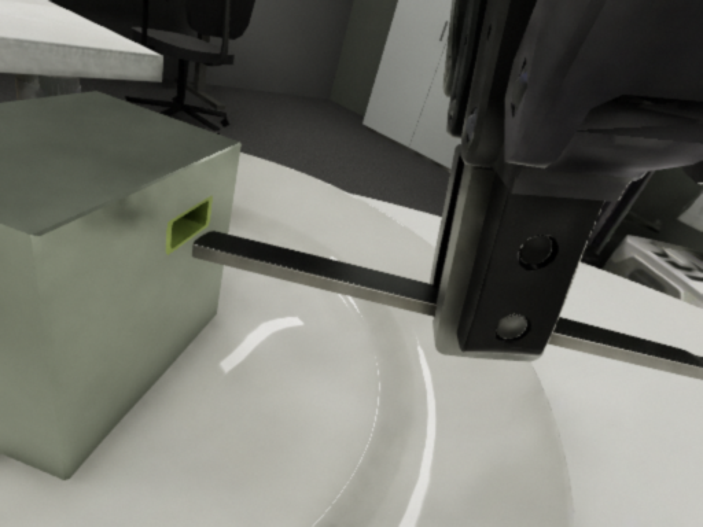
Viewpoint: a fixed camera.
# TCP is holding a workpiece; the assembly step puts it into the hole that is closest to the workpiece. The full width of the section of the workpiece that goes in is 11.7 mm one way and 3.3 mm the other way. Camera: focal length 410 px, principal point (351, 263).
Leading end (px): (200, 242)
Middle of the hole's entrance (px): (190, 223)
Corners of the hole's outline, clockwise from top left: (172, 222), (208, 199), (206, 224), (170, 250)
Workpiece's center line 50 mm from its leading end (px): (422, 298)
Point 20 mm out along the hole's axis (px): (267, 252)
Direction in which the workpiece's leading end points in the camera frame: [-0.97, -0.24, -0.01]
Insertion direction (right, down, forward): [-0.94, -0.35, 0.05]
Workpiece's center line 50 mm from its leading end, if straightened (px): (417, 323)
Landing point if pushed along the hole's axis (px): (167, 230)
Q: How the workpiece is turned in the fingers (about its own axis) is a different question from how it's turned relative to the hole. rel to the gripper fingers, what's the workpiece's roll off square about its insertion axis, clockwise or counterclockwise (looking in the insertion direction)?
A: clockwise
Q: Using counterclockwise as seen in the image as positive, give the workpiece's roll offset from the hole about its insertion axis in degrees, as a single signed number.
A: -10
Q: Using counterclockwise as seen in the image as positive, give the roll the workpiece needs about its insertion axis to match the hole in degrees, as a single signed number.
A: 10
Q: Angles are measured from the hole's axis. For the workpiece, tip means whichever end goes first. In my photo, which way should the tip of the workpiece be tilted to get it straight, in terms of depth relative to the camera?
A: Away from the camera
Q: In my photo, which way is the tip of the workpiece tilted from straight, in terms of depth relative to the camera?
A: Toward the camera
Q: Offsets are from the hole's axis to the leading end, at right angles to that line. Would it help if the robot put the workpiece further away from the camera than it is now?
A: Yes
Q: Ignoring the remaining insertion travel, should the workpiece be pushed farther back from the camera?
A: Yes.
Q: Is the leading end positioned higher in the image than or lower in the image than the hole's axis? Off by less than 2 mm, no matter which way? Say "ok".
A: Lower
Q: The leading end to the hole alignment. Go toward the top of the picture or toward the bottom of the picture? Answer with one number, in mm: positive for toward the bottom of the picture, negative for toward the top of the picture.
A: -3.2
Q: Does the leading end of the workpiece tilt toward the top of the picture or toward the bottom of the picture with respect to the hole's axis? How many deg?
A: Down, 6°
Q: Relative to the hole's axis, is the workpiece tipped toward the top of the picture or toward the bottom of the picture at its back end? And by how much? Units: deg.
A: Up, 6°
